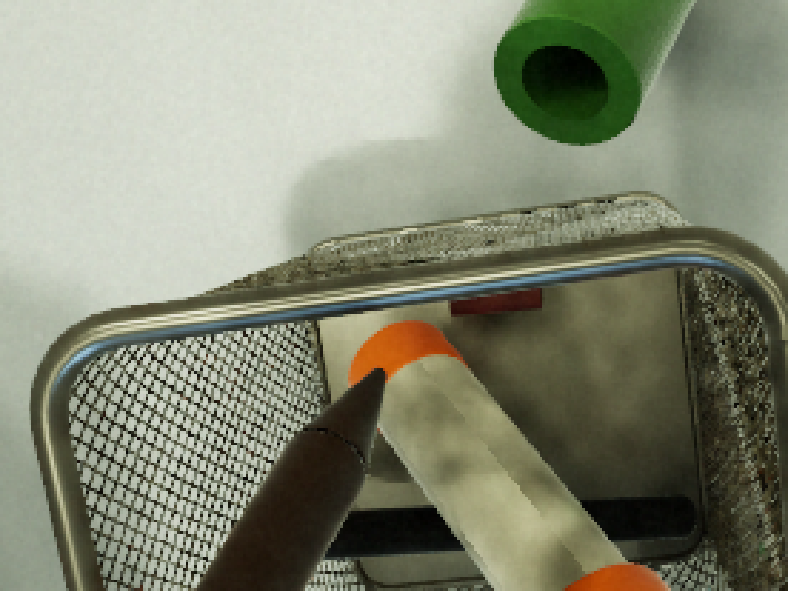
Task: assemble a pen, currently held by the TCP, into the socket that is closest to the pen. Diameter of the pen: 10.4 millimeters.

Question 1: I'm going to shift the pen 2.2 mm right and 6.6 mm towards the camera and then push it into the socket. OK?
Not yet. Swing the pen's rear end 6° away from the camera, pivoting on its leading end. Then make that move, and slide it straight in.
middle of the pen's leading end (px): [380, 373]
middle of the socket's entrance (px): [565, 83]
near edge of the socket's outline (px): [583, 52]
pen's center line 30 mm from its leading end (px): [279, 541]
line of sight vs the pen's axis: 47°
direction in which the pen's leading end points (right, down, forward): [0.38, -0.63, 0.68]
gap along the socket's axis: 56.0 mm
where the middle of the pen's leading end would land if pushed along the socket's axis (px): [534, 106]
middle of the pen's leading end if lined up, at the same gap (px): [412, 353]
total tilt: 6°
